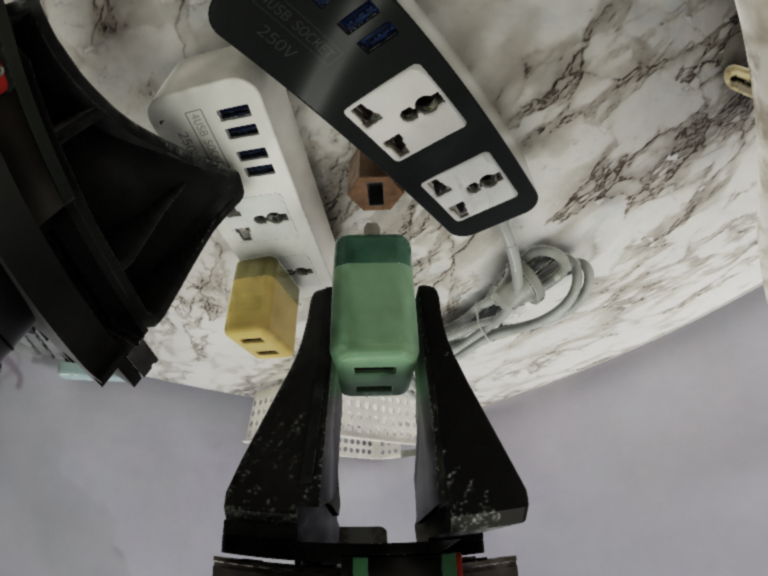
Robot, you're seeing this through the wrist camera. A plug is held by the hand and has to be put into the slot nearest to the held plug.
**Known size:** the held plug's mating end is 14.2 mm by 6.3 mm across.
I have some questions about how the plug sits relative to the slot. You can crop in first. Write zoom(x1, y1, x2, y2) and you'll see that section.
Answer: zoom(240, 120, 500, 380)
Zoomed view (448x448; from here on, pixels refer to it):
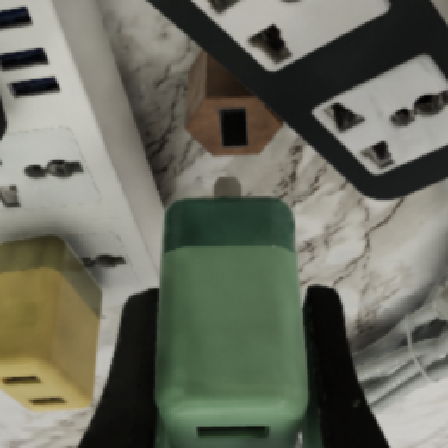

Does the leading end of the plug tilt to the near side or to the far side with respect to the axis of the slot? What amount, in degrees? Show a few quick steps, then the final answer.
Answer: If it were straight, the plug would be seen about 53° from end-on
It's seen about 50° from end-on
Its rear end leans 53 - 50 = 3° to the near side, so its leading end points to the far side
Answer: 3 degrees to the far side

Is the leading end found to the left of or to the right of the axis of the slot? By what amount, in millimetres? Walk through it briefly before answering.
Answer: Leading end at [226, 196], slot at [233, 128]
Gap along the axis ≈ 29.7 mm
Pushed straight in, it lands at [227, 107]
Its miss has a component of 6.3 px left
Scale that way ≈ 3.75 px/mm
Offset = 6.3 / 3.75 = 1.7 mm
Answer: 1.7 mm left

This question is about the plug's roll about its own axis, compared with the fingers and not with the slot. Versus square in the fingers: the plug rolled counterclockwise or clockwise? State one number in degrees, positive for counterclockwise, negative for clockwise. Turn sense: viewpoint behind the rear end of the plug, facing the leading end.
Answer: -1

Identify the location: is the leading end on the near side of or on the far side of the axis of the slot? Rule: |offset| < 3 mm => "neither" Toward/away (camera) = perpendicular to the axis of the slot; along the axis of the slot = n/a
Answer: near side

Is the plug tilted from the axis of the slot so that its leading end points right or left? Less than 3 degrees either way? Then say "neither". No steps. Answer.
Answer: neither

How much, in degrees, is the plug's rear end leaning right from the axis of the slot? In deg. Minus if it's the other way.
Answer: 1

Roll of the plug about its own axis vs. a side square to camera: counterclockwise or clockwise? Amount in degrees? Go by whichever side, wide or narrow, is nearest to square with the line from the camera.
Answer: 1 degree clockwise
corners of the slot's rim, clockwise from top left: [218, 109], [245, 108], [247, 145], [222, 146]
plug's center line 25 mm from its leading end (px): [228, 284]
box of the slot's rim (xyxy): [218, 108, 247, 146]
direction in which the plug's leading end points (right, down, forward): [-0.03, -0.84, 0.54]
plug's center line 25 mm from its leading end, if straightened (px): [226, 288]
